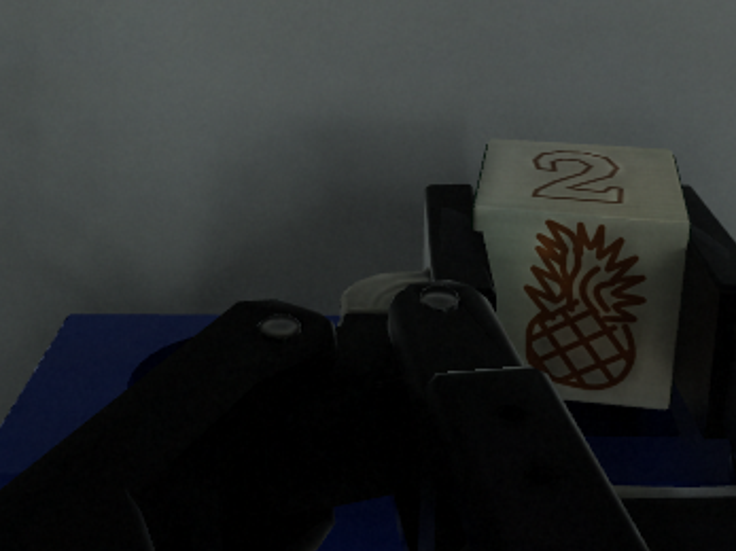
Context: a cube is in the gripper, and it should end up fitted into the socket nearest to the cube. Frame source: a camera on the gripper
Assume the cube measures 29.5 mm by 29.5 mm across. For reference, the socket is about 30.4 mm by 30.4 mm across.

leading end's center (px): (566, 350)
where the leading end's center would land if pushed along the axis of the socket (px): (564, 389)
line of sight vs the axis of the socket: 58.4°
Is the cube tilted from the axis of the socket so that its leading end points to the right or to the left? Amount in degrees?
1.1° left
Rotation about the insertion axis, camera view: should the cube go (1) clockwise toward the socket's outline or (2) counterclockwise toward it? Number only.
2
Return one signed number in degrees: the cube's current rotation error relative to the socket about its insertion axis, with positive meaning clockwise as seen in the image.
7.9
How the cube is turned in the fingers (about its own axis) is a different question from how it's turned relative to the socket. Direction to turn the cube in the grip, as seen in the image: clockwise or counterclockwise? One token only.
counterclockwise
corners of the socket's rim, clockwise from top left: (465, 333), (640, 334), (681, 437), (474, 435)
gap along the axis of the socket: 7.1 mm
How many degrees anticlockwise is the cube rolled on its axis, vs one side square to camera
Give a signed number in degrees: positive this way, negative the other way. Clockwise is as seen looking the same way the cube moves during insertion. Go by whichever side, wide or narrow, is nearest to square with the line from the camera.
+1.8
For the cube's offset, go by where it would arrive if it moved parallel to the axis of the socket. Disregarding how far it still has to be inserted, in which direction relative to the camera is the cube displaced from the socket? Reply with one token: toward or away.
toward
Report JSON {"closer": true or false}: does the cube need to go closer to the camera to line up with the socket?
{"closer": false}
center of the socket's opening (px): (564, 380)
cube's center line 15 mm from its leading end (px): (573, 264)
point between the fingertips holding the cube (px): (552, 242)
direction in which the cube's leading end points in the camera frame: [0.00, 0.94, 0.35]
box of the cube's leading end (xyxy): [464, 298, 671, 412]
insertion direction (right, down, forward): [0.02, 0.94, 0.35]
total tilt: 1.1°
